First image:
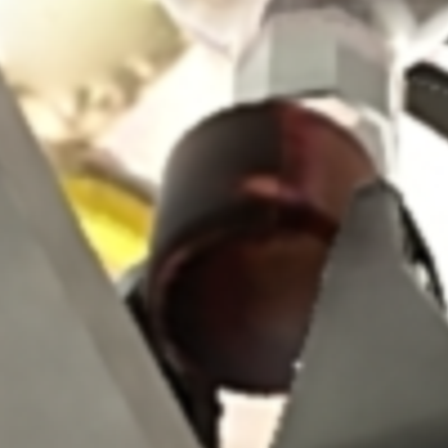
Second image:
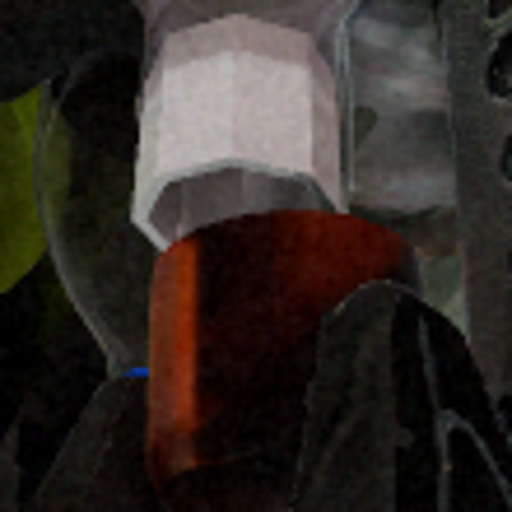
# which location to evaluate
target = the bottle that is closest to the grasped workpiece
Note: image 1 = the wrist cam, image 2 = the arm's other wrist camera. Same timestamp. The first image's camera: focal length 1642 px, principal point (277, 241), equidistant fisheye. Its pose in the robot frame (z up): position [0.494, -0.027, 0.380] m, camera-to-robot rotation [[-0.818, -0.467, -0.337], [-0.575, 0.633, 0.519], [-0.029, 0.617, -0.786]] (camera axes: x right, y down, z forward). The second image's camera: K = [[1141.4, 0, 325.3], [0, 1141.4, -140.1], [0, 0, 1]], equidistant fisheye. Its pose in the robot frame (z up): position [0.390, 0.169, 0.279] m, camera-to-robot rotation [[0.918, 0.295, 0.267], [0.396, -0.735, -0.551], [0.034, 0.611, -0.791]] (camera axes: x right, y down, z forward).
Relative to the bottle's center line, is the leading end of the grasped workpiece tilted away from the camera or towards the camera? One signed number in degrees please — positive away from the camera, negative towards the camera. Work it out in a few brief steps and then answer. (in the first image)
If it were straight, the grasped workpiece would be seen about 37° from end-on
It's seen about 34° from end-on
Its back end leans 37 - 34 = 3° towards the camera, so its leading end points away from the camera
Answer: 3
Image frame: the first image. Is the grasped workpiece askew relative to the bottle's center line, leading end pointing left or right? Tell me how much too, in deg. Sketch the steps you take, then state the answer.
Leading end at (270, 195)
20 mm back along its center line: (261, 295)
If it were straight, that would be at (264, 300)
The difference has a component of 3.6 px left
At about 8.79 px/mm, that's 3.6 / 8.79 = 0.4 mm
Its back end leans asin(0.4 / 20) = 1° that way, so its leading end points right
Answer: 1 degree right
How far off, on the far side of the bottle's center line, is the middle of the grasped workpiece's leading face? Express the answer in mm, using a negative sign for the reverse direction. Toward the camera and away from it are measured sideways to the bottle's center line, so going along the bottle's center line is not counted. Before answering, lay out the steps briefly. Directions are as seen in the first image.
The first image: leading end at (270, 195), bottle at (314, 159)
The second image: leading end at (287, 282), bottle at (237, 220)
Let g be the gap along the axis, d the offset away from the first image's camera, and s the offset to the right in the first image
s ≈ -5.3 mm
In the first image it looks 4.6 mm out along the axis: 0.58 g + 0.82 d + 0.02 s = 4.6
In the second image it looks 6.3 mm out along the axis: 0.83 g - 0.55 d + 0.14 s = 6.3
Solving: g = 8.4 mm, d = -0.2 mm
Answer: -0.2
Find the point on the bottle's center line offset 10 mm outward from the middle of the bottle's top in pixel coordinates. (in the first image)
(313, 206)
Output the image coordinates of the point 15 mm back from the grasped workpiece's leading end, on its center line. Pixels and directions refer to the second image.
(294, 415)
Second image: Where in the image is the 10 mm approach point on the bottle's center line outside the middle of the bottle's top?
(236, 299)
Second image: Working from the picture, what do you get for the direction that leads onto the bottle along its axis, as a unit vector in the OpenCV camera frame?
[-0.03, -0.61, 0.79]
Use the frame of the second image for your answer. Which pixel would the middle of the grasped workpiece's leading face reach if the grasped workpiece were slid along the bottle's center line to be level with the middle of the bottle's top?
(286, 215)
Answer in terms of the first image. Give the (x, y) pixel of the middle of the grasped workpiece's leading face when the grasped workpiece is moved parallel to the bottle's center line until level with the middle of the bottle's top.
(272, 156)
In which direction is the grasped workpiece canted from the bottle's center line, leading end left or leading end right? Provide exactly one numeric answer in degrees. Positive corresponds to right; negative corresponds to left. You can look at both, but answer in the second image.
-2
